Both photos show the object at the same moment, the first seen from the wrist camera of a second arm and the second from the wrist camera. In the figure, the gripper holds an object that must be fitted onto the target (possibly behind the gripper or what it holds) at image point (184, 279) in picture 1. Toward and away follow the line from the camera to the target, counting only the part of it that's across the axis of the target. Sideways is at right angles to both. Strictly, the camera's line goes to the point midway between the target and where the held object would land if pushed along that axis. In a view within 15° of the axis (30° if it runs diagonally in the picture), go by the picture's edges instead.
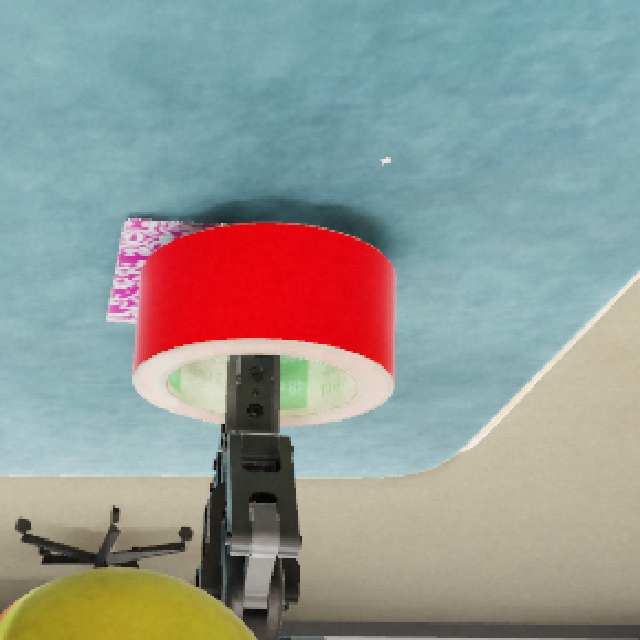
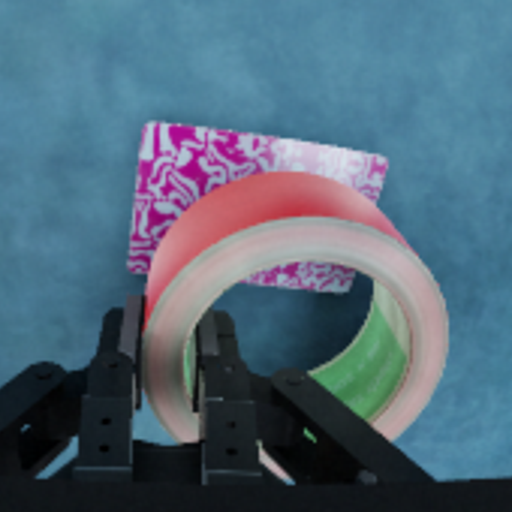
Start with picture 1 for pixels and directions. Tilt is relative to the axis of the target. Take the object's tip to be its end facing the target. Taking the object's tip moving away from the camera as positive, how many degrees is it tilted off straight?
-3°

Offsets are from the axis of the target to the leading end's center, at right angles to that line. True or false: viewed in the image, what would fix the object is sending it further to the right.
False

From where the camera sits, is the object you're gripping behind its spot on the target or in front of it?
In front

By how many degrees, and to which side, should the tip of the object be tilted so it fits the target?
4° to the left
